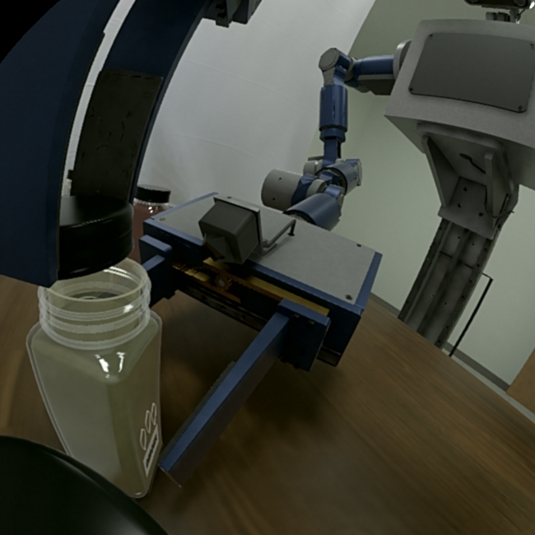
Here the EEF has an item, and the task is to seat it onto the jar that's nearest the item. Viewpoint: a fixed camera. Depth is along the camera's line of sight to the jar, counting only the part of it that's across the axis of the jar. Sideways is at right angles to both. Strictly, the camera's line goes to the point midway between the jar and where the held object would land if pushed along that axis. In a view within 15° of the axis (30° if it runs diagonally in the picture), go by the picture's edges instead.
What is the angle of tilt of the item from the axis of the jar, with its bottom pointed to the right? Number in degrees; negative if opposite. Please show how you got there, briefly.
Bottom at (72, 249)
10 mm back along its center line: (70, 217)
If it were straight, that would be at (74, 216)
The difference has a component of 3.3 px to the left
At about 3.08 px/mm, that's 3.3 / 3.08 = 1.1 mm
Its upper end leans asin(1.1 / 10) = 6° that way, so its bottom points to the right
Final answer: +6
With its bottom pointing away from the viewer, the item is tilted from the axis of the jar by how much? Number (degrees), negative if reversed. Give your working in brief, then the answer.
Bottom at (72, 249)
10 mm back along its center line: (70, 217)
If it were straight, that would be at (74, 216)
The difference has a component of 0.1 px toward the viewer
At about 0.84 px/mm, that's 0.1 / 0.84 = 0.1 mm
Its upper end leans asin(0.1 / 10) = 1° that way, so its bottom points away from the viewer
Final answer: +1
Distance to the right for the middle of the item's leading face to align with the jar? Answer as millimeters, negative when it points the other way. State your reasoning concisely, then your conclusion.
Bottom at (72, 249), jar at (94, 272)
Gap along the axis ≈ 5.4 mm
Pushed straight on, it lands at (71, 266)
Its miss has a component of 22.7 px to the left
Scale that way ≈ 2.97 px/mm
Offset = 22.7 / 2.97 = 7.6 mm
Final answer: +7.6
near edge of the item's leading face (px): (68, 280)
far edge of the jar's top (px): (93, 251)
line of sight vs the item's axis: 70°
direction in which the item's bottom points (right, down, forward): [-0.27, 0.86, 0.44]
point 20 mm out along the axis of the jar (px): (100, 205)
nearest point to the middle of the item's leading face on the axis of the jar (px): (95, 255)
